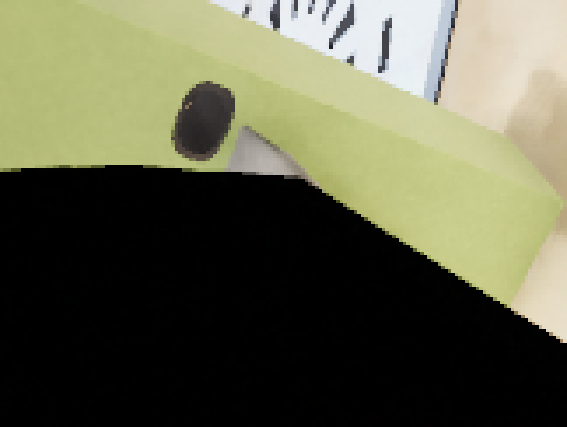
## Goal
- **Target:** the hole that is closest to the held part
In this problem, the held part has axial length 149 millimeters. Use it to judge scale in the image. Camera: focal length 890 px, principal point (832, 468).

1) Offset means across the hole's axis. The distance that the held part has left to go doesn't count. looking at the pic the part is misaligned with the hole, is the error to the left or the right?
to the right
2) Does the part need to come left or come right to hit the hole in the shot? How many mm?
Left, 2 mm
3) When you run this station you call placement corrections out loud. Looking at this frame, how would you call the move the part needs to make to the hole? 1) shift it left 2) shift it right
1
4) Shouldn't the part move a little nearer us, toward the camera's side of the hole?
Yes
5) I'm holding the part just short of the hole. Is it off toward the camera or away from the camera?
It's off away from the camera.
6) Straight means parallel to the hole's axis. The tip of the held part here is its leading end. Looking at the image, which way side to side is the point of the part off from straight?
Left
